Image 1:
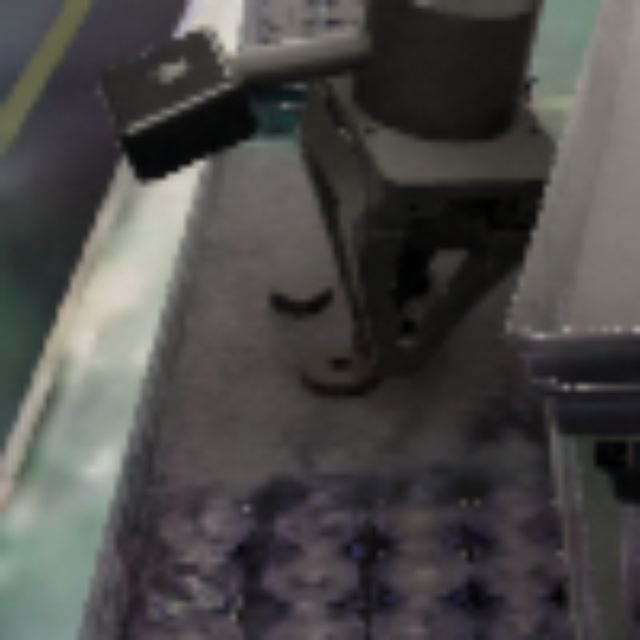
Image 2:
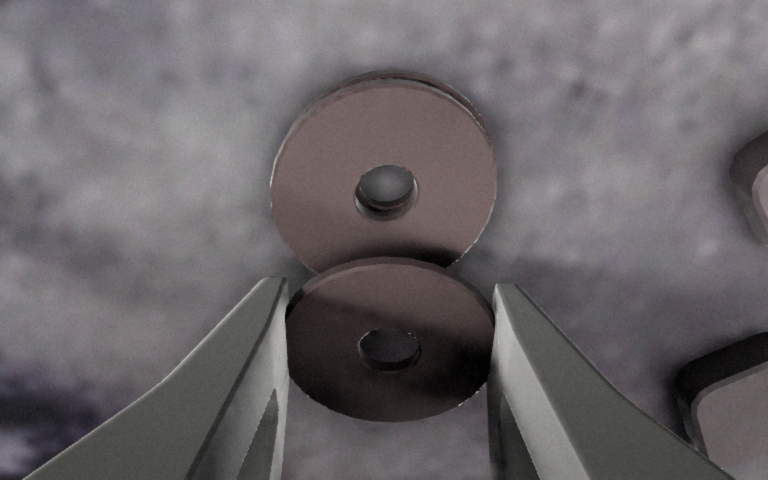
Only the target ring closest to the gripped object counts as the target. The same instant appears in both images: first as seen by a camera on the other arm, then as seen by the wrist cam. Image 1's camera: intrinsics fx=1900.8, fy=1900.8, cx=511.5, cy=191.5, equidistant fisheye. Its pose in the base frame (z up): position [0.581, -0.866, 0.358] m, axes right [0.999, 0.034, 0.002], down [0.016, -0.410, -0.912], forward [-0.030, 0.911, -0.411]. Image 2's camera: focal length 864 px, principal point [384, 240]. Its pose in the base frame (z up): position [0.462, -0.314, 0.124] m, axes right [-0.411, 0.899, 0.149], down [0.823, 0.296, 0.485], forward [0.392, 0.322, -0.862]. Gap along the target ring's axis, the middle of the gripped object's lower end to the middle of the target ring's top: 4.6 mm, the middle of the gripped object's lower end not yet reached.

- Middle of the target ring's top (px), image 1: [340, 363]
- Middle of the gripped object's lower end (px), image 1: [391, 343]
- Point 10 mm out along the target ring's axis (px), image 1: [339, 339]
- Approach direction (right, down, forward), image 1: [0.00, 0.91, 0.41]
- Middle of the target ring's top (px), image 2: [386, 194]
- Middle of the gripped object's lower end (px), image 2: [389, 339]
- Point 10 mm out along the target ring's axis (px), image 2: [399, 232]
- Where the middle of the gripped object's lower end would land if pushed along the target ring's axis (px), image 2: [384, 320]
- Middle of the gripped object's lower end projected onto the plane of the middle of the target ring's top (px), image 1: [391, 354]
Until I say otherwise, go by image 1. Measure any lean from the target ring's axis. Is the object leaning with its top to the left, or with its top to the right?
Top to the right
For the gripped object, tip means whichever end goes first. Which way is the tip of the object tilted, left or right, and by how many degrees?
Left, 11.3 degrees
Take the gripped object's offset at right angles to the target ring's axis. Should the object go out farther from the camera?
No
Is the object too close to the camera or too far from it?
Too far
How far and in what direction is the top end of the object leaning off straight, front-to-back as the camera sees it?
6.6° toward the camera
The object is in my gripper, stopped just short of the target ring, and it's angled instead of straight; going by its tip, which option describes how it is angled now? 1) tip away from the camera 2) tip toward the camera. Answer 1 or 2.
1
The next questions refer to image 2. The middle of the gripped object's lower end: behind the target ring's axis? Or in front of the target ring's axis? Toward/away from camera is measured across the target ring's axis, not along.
Behind
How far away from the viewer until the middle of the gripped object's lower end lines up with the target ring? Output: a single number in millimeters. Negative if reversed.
-18.7
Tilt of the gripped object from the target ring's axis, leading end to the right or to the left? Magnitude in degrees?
Right, 11.5°
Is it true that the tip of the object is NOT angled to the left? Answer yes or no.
yes
